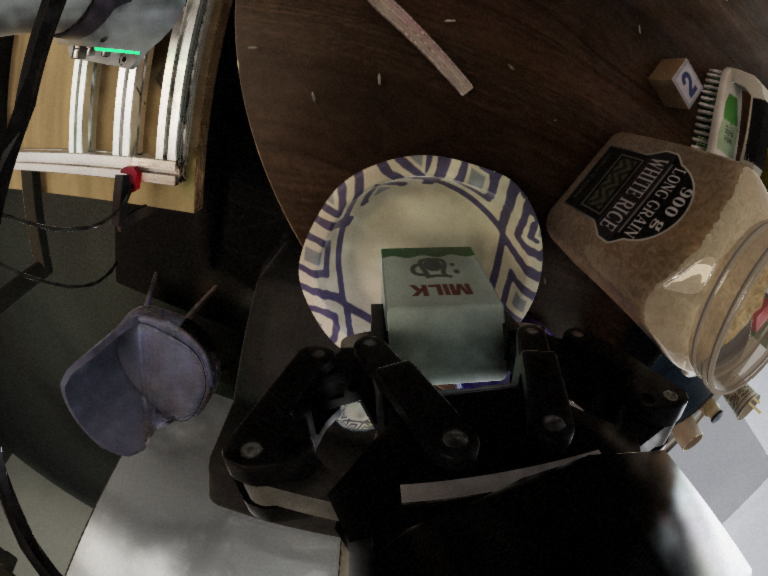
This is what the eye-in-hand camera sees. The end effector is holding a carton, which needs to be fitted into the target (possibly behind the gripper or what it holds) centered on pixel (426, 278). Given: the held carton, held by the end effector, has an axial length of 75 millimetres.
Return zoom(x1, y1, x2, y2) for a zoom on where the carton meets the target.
zoom(260, 80, 630, 450)
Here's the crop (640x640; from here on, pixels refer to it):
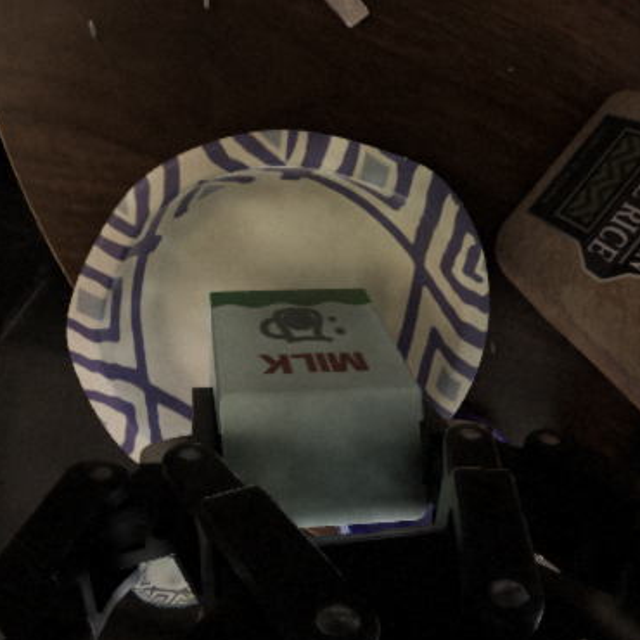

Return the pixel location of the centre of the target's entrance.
(287, 343)

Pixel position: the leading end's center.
(283, 352)

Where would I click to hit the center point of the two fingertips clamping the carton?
(299, 409)

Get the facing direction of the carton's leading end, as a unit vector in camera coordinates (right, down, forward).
[-0.05, -0.56, 0.82]

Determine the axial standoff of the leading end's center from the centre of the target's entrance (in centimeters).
0.46

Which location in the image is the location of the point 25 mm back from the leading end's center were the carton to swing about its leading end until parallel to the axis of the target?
(292, 391)

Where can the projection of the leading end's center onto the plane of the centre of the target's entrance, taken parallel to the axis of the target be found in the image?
(281, 346)

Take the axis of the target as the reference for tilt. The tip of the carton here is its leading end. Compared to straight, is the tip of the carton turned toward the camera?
Yes

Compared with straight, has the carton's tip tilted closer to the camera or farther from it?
Closer to the camera.

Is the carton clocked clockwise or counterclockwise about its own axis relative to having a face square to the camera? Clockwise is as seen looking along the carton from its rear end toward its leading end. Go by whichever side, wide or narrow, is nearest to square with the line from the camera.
clockwise

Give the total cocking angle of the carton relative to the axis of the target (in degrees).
6
